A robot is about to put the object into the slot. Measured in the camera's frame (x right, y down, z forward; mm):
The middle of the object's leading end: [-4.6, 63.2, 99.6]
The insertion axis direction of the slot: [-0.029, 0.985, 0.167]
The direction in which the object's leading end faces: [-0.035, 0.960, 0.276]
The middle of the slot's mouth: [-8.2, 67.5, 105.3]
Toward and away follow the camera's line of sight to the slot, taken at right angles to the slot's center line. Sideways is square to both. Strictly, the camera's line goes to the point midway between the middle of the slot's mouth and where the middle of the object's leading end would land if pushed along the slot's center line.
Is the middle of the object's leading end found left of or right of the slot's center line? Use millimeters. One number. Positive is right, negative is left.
3.1
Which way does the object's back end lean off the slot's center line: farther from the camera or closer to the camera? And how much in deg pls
Closer, 6 deg
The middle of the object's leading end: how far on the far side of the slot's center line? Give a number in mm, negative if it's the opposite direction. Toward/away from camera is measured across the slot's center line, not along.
-5.0
